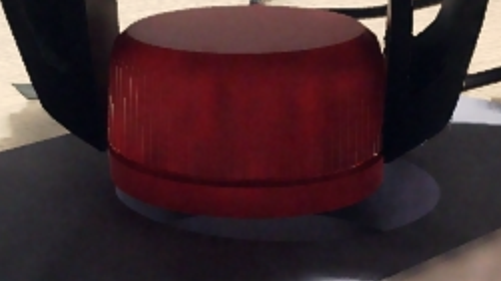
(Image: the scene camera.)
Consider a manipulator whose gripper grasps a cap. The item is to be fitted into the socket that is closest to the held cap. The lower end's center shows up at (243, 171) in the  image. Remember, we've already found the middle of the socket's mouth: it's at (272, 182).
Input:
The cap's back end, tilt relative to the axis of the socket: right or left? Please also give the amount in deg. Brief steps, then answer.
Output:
Lower end at (243, 171)
10 mm back along its center line: (243, 87)
If it were straight, that would be at (243, 87)
The difference has a component of 0.2 px left
At about 9.0 px/mm, that's 0.2 / 9.0 = 0.0 mm
Its back end leans asin(0.0 / 10) = 0° that way
Answer: 0°
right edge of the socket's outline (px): (438, 186)
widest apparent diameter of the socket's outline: 326 px
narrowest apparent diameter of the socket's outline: 104 px
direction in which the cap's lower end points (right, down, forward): [0.05, 0.97, 0.24]
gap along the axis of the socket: 1.5 mm
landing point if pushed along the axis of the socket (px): (243, 183)
